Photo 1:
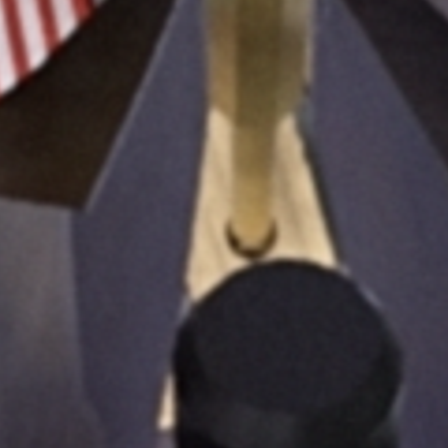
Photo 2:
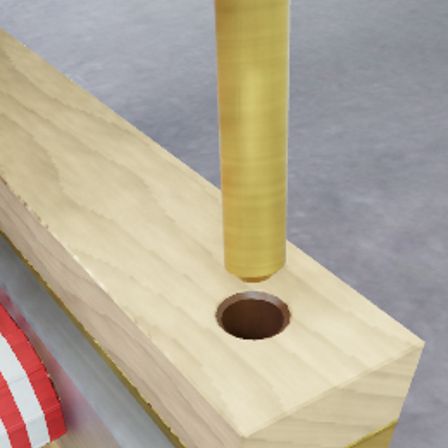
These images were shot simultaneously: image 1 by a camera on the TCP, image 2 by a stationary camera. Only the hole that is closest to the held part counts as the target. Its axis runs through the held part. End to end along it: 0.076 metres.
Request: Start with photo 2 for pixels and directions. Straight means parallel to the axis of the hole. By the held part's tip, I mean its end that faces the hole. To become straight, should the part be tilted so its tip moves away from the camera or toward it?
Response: It should be tilted so its tip moves away from the camera.
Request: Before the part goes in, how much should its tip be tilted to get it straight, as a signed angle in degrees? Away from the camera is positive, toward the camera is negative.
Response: +13°
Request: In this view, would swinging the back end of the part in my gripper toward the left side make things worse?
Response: Yes
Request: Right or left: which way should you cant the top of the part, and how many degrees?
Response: Right, 5 degrees
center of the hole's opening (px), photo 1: x=251, y=231
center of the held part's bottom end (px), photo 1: x=250, y=226
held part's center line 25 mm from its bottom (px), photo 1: x=253, y=149
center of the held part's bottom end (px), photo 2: x=254, y=275
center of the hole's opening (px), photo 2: x=252, y=313
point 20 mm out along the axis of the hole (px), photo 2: x=269, y=144
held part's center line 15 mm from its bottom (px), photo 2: x=253, y=126
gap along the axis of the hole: 5.3 mm
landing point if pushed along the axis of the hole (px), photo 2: x=251, y=313
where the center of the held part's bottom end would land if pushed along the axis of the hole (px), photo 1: x=250, y=231
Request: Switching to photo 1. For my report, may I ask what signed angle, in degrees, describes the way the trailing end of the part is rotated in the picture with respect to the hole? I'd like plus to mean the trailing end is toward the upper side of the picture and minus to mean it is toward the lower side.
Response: +14°
